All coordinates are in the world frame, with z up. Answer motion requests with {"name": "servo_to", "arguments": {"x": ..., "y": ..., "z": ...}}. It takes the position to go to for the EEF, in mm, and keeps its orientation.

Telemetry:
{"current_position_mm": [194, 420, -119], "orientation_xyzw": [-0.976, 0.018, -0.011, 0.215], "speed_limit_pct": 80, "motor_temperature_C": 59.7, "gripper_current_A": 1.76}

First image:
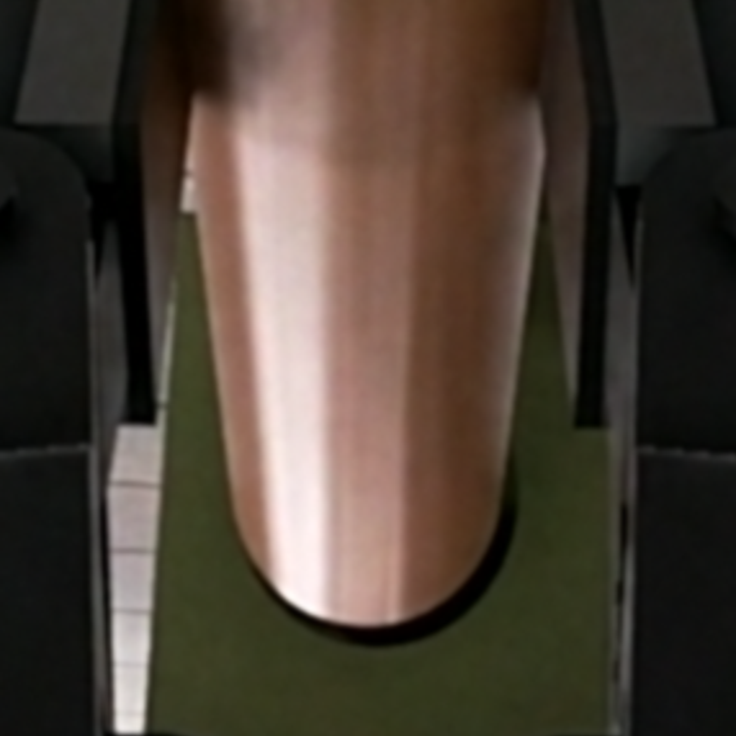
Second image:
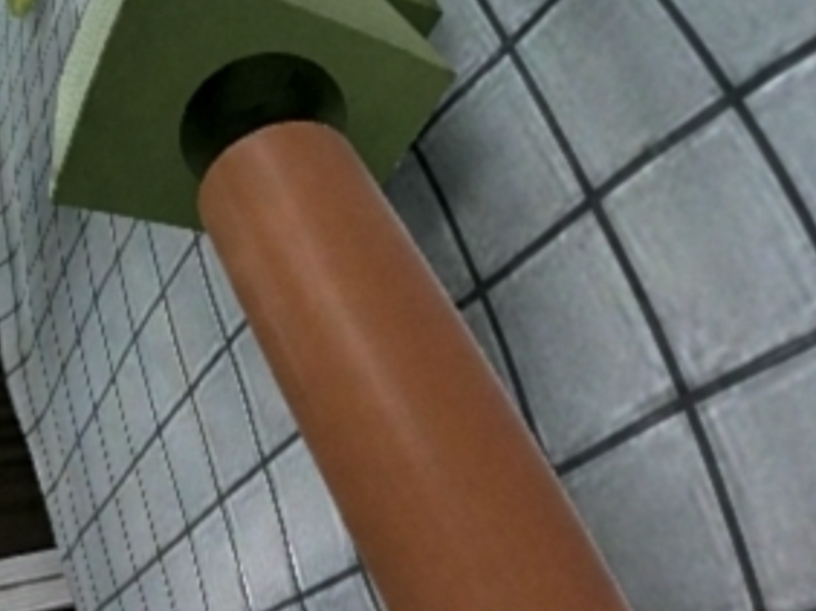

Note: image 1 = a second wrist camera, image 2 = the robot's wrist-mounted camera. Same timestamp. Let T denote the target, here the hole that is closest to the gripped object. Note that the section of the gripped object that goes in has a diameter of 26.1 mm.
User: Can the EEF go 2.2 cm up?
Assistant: {"name": "servo_to", "arguments": {"x": 194, "y": 420, "z": -97}}

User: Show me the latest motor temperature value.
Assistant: 59.7 C
